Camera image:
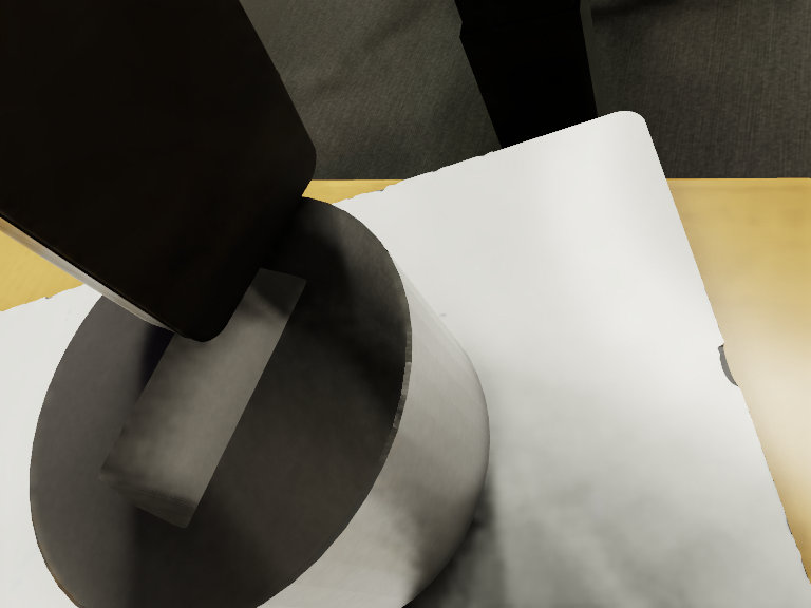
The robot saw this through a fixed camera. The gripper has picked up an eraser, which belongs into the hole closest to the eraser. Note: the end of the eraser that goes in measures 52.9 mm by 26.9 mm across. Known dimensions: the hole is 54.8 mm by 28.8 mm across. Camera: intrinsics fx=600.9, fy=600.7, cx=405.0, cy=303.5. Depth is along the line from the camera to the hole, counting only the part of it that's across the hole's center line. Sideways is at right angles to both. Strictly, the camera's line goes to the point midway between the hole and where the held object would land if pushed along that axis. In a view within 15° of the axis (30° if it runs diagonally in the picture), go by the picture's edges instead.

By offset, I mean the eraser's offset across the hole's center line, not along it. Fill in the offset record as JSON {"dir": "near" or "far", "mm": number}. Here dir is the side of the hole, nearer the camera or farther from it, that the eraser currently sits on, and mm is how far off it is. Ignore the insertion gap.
{"dir": "far", "mm": 18}
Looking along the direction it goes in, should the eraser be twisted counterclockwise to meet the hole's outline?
Yes.
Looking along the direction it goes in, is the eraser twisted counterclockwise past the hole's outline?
No.
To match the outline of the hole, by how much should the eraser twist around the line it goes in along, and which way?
Anticlockwise, 3°.
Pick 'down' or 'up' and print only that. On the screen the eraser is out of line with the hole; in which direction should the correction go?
down
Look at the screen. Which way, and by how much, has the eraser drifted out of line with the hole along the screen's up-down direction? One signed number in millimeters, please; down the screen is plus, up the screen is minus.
-29 mm
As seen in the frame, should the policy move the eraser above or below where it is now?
Below
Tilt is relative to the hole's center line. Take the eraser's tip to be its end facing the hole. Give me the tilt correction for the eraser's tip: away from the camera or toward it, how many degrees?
Toward the camera, 11°
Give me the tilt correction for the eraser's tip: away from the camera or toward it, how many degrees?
Toward the camera, 11°
